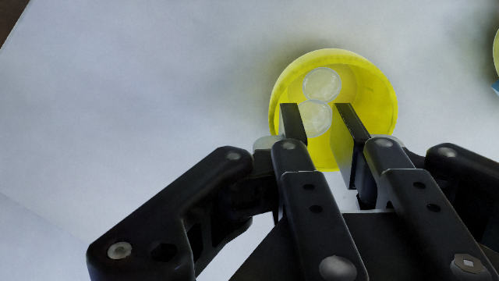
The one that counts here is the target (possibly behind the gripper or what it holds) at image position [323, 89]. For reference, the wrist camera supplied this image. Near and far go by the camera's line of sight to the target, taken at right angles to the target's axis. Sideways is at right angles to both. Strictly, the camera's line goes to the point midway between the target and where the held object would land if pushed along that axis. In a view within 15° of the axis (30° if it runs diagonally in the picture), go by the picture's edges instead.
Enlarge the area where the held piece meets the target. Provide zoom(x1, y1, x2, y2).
zoom(240, 70, 340, 170)
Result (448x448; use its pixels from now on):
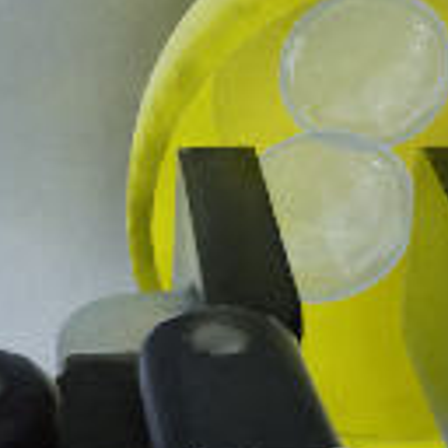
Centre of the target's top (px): [372, 87]
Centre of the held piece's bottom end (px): [316, 202]
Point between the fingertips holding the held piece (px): [323, 239]
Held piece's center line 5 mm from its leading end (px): [324, 233]
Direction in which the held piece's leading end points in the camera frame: [-0.02, -0.65, 0.76]
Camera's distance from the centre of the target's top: 19.9 cm
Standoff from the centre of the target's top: 24.0 mm
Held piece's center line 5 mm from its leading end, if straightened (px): [323, 225]
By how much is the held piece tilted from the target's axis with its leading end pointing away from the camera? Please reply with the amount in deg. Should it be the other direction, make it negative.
-10
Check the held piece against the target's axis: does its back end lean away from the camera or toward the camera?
Away
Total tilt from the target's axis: 10°
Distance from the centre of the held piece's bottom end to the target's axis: 9.2 mm
